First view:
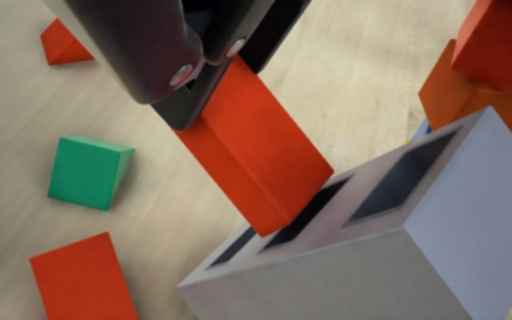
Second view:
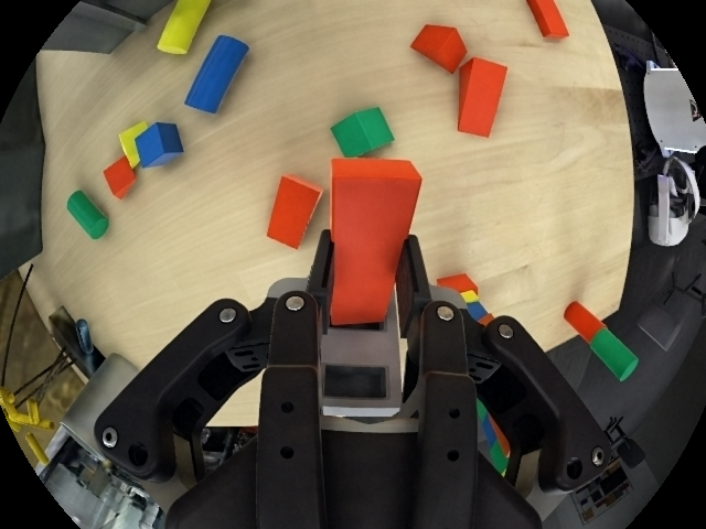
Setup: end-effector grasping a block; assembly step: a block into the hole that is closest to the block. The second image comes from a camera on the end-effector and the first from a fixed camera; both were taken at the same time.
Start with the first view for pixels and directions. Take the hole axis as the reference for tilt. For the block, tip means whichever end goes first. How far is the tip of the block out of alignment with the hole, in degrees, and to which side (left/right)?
2 degrees, right
